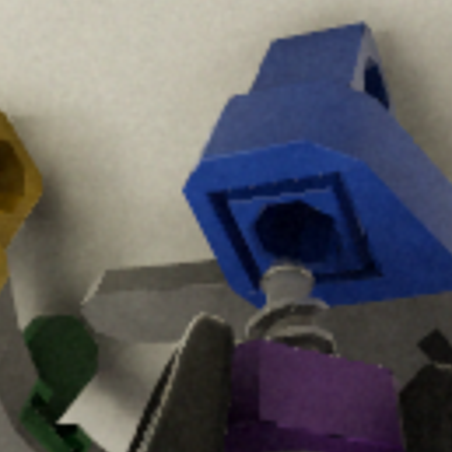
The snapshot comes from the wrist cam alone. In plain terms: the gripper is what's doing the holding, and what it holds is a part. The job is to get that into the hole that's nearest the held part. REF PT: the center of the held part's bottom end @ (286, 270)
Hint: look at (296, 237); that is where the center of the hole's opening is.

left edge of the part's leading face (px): (264, 266)
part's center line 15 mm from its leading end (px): (288, 353)
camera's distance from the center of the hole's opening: 11.4 cm
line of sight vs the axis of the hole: 44°
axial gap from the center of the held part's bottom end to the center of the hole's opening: 6.8 mm
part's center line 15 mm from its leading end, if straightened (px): (264, 353)
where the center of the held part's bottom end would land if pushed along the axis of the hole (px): (295, 236)
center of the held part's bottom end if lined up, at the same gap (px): (287, 271)
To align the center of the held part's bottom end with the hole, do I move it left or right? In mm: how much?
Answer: right, 0.1 mm
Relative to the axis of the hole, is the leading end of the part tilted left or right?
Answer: left
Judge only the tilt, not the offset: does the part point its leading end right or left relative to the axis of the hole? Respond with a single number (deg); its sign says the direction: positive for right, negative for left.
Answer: -11
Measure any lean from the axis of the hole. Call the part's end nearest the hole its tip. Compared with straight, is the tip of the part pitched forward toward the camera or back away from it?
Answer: The tip is pitched back away from the camera.
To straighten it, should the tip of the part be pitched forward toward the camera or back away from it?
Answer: The tip should be pitched forward toward the camera.
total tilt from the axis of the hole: 11°
